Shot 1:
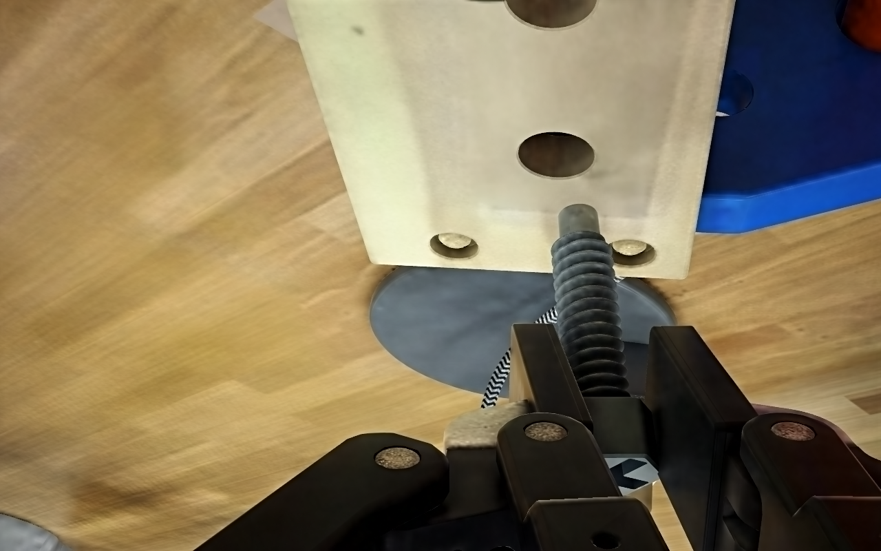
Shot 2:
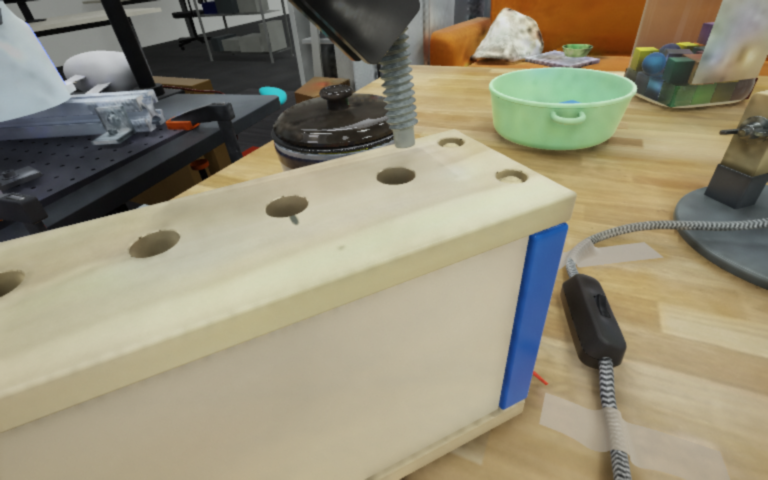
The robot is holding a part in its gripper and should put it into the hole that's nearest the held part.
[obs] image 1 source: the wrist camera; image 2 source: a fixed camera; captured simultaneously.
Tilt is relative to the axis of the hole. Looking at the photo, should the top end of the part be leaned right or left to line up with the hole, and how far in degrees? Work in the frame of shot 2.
Right, 5°
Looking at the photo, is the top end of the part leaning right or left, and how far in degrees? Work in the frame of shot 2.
Left, 5°
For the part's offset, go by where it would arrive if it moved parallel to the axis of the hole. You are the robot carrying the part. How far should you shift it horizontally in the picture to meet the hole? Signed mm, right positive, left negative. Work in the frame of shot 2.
-3.9 mm
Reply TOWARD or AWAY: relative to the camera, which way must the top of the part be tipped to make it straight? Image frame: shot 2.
TOWARD
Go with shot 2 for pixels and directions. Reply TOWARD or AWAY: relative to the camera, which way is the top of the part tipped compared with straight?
AWAY
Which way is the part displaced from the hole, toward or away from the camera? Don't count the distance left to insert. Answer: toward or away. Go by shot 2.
away
